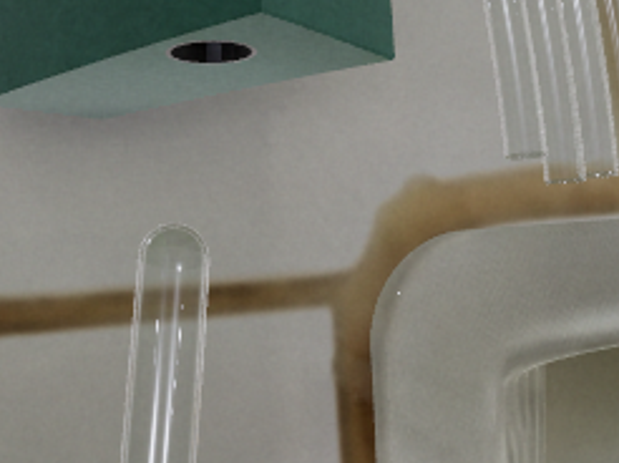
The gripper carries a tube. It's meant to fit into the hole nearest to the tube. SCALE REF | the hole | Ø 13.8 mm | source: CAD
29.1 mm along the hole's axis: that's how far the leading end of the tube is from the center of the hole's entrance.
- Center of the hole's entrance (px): (211, 52)
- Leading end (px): (176, 225)
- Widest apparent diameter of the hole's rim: 82 px
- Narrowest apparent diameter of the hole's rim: 21 px
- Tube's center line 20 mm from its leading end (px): (167, 346)
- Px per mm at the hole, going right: 6.0
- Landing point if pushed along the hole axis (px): (174, 50)

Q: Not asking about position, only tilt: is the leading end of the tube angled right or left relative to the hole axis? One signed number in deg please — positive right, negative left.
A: +4

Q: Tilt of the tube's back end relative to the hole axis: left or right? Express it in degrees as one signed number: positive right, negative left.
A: -4

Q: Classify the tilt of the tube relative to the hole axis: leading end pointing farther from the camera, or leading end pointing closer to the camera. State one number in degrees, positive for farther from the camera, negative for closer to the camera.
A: +18

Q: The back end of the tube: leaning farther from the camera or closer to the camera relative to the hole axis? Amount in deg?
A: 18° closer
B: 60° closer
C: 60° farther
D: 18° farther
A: A
